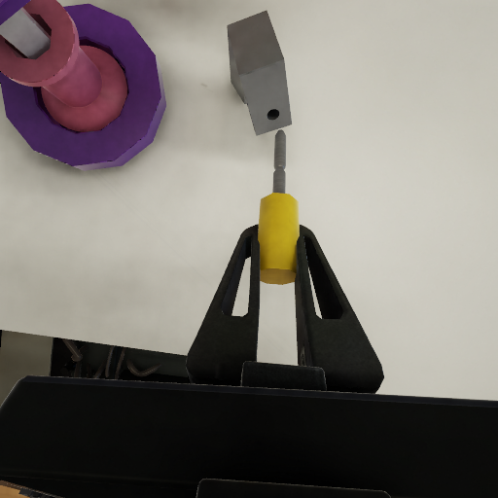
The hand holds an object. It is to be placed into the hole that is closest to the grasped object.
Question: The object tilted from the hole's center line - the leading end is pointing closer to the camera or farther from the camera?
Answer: farther
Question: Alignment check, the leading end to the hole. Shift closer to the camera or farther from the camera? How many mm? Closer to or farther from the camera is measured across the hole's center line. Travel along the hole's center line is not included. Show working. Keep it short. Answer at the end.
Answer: Leading end at (280, 131), hole at (273, 114)
Gap along the axis ≈ 11.5 mm
Pushed straight in, it lands at (276, 116)
Its miss has a component of 3.0 px farther from the camera
Scale that way ≈ 1.47 px/mm
Offset = 3.0 / 1.47 = 2.0 mm
Final answer: closer, 2.0 mm
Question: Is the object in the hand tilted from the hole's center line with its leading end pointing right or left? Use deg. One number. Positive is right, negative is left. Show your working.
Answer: Leading end at (280, 131)
50 mm back along its center line: (278, 208)
If it were straight, that would be at (304, 210)
The difference has a component of 23.6 px left
At about 2.23 px/mm, that's 23.6 / 2.23 = 10.6 mm
Its rear end leans asin(10.6 / 50) = 12° that way, so its leading end points right
Final answer: 12
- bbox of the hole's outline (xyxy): [266, 109, 279, 120]
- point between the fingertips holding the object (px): (276, 235)
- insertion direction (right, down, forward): [-0.17, -0.90, 0.41]
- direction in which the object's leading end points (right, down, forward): [0.07, -0.89, 0.46]
